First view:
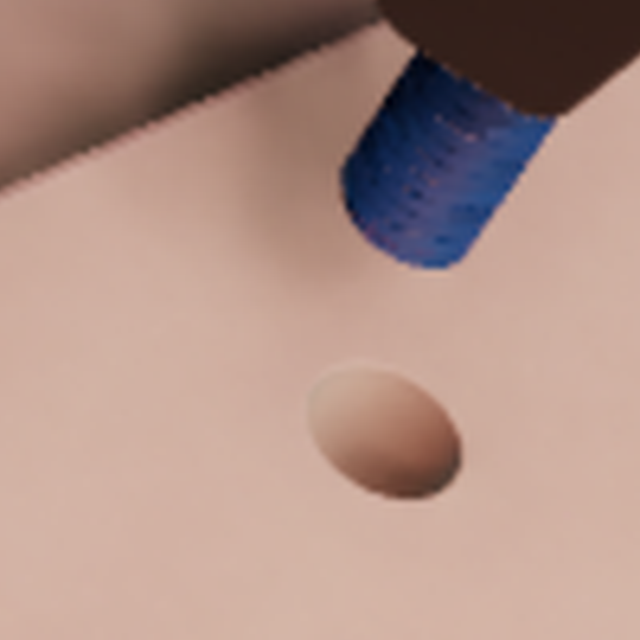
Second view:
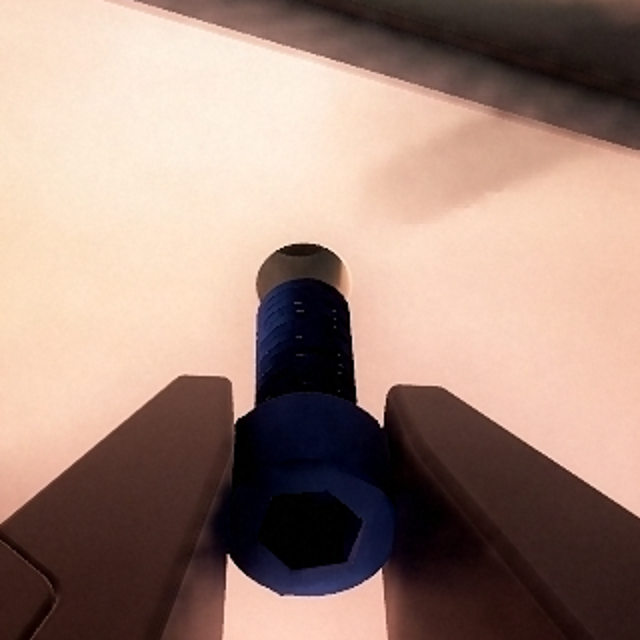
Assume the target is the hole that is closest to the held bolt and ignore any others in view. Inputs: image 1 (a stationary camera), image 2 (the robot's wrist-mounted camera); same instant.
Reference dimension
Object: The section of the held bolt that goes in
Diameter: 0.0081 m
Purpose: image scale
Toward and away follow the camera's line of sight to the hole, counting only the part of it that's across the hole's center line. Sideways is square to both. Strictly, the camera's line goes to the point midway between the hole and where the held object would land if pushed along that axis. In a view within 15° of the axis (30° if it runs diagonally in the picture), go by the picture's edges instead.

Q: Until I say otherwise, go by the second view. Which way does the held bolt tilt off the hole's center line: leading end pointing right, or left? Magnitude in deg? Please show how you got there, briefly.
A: Leading end at [303, 314]
20 mm back along its center line: [307, 456]
If it were straight, that would be at [310, 452]
The difference has a component of 3.8 px left
At about 13.39 px/mm, that's 3.8 / 13.39 = 0.3 mm
Its back end leans asin(0.3 / 20) = 1° that way, so its leading end points right
Final answer: right, 1 deg
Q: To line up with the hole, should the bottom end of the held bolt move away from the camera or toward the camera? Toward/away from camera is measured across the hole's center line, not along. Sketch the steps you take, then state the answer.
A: The second view: leading end at [303, 314], hole at [303, 284]
The first view: leading end at [406, 207], hole at [385, 430]
Let g be the gap along the axis, d the offset away from the second view's camera, and s the offset to the right in the second view
s ≈ -0.2 mm
In the second view it looks 2.5 mm out along the axis: 0.5 g + 0.87 d = 2.5
In the first view it looks 10.4 mm out along the axis: 0.72 g + 0.7 s = 10.4
Solving: g = 14.6 mm, d = -5.5 mm
Final answer: away
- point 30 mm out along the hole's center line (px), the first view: [617, 70]
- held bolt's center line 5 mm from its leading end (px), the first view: [445, 148]
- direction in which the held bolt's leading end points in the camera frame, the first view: [-0.43, 0.61, 0.67]
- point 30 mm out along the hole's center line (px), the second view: [314, 472]
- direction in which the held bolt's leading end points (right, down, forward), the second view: [0.03, -0.46, 0.89]
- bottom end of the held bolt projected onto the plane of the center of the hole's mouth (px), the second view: [298, 235]
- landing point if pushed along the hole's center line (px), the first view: [300, 378]
